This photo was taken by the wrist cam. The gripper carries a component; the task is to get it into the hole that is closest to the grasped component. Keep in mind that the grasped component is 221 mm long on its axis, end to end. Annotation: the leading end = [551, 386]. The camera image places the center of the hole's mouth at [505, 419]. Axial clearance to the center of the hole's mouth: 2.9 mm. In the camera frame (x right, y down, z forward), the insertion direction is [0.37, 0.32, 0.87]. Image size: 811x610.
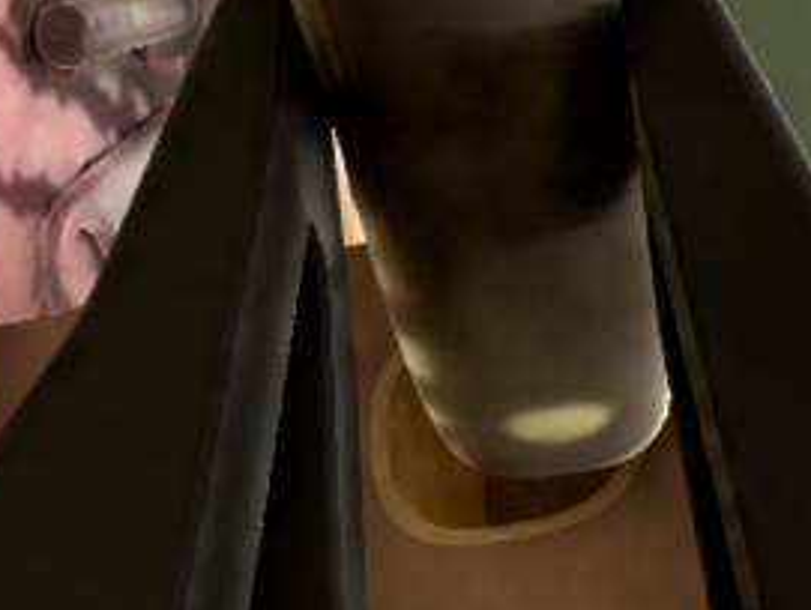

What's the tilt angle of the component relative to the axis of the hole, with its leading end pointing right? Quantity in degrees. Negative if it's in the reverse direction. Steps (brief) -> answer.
Leading end at [551, 386]
50 mm back along its center line: [488, 103]
If it were straight, that would be at [276, 132]
The difference has a component of 203.9 px right
At about 15.51 px/mm, that's 203.9 / 15.51 = 13.1 mm
Its rear end leans asin(13.1 / 50) = 15° that way, so its leading end points left
Answer: -15

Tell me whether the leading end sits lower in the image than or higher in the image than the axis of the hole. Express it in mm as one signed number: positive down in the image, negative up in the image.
-1.2
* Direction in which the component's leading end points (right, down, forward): [0.12, 0.35, 0.93]
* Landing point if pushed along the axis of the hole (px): [563, 397]
